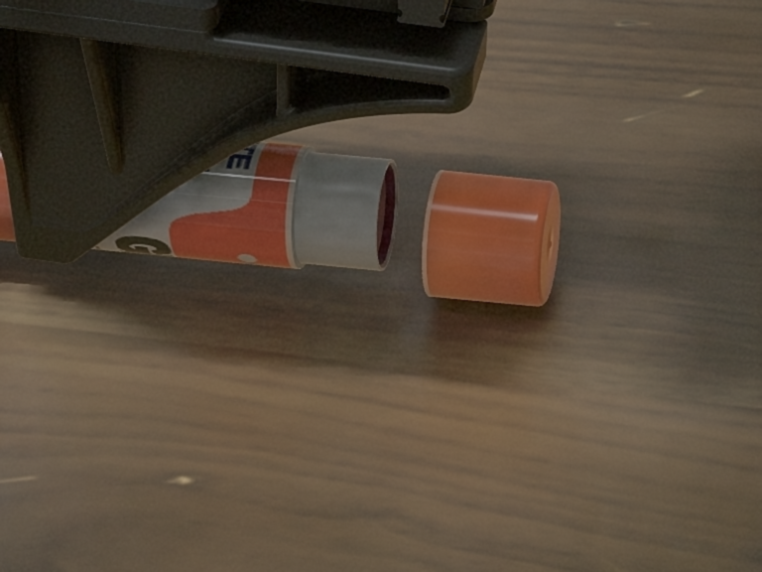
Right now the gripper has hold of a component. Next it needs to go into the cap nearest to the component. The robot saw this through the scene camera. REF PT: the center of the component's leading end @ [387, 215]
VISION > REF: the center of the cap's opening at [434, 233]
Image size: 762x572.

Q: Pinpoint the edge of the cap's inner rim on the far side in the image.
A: [445, 234]
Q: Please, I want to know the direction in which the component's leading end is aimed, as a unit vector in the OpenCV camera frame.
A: [0.98, 0.10, -0.18]
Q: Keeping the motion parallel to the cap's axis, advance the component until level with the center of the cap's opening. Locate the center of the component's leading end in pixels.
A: [432, 219]
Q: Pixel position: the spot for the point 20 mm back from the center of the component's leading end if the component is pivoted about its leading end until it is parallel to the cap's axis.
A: [297, 206]
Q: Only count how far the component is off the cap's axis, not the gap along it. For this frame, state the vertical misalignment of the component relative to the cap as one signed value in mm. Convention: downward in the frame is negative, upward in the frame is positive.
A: +3 mm
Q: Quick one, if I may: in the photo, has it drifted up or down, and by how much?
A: Up, 3 mm
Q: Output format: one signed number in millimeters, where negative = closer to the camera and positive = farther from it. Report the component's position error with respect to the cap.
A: -4
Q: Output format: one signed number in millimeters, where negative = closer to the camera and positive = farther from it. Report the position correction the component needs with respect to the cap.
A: 4
